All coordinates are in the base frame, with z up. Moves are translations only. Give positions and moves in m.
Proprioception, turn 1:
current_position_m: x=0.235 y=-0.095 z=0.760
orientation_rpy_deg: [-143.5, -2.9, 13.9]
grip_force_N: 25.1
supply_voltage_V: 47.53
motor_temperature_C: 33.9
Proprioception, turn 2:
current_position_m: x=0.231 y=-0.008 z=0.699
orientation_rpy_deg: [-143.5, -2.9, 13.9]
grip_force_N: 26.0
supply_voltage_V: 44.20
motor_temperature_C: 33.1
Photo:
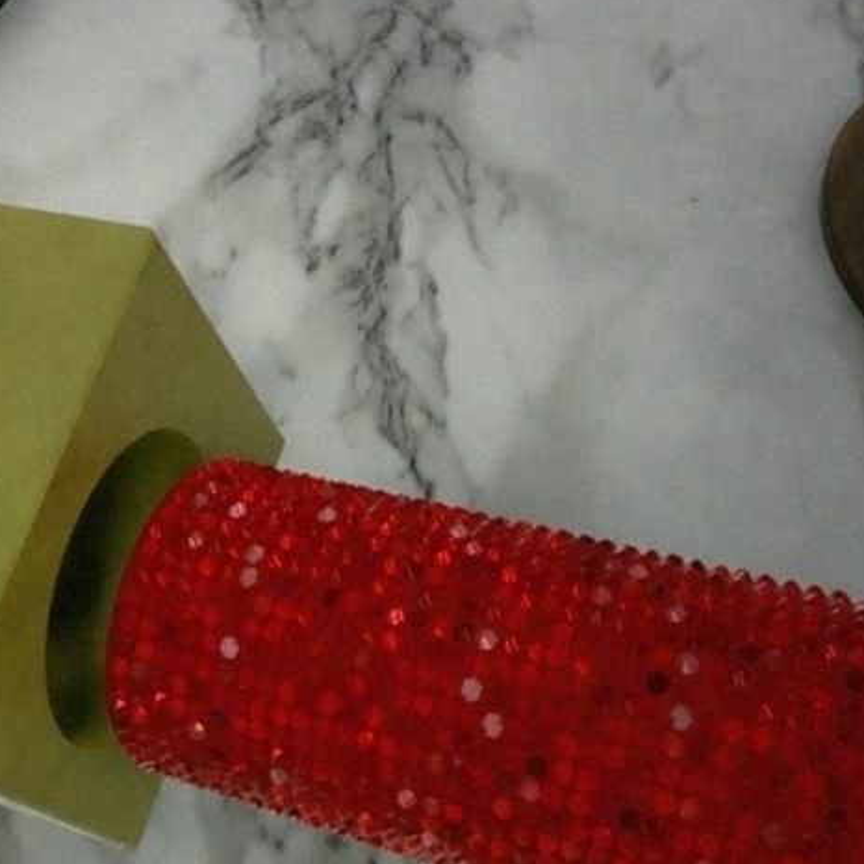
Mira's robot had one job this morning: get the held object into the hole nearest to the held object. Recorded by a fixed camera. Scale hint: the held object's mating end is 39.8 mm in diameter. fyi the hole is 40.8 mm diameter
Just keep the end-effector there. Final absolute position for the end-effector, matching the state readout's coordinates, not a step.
x=0.231 y=-0.008 z=0.699
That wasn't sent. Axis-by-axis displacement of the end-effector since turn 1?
x=-0.004 y=0.087 z=-0.061
